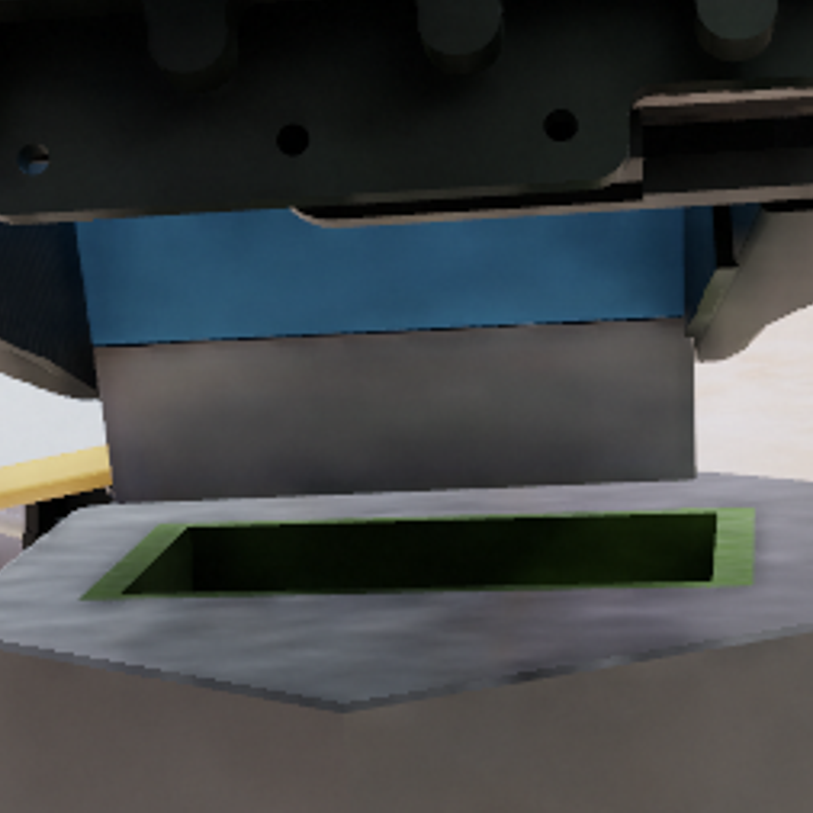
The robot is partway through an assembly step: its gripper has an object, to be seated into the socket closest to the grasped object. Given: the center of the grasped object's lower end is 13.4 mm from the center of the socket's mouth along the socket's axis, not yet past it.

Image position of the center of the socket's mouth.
(429, 551)
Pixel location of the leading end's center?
(409, 429)
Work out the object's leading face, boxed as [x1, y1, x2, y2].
[114, 359, 697, 505]
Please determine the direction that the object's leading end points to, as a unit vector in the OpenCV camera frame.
[0.09, 0.90, 0.43]
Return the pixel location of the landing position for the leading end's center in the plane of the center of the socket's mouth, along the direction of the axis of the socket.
(416, 543)
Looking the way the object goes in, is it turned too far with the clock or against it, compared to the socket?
Against it
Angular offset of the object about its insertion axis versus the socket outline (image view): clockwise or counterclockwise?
counterclockwise
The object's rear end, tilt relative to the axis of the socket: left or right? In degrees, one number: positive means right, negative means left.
-1
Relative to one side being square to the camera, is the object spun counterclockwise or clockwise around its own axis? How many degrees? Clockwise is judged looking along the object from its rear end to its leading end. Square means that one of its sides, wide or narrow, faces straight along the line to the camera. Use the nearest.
Clockwise, 5 degrees
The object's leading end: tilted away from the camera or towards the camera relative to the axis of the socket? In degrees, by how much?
Away, 15 degrees
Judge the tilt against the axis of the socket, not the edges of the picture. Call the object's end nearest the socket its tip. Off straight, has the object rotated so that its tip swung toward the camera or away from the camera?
Away from the camera
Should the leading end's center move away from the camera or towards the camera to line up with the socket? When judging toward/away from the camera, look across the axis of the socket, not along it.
Towards
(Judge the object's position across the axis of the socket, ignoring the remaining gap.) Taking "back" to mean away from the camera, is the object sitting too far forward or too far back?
too far back
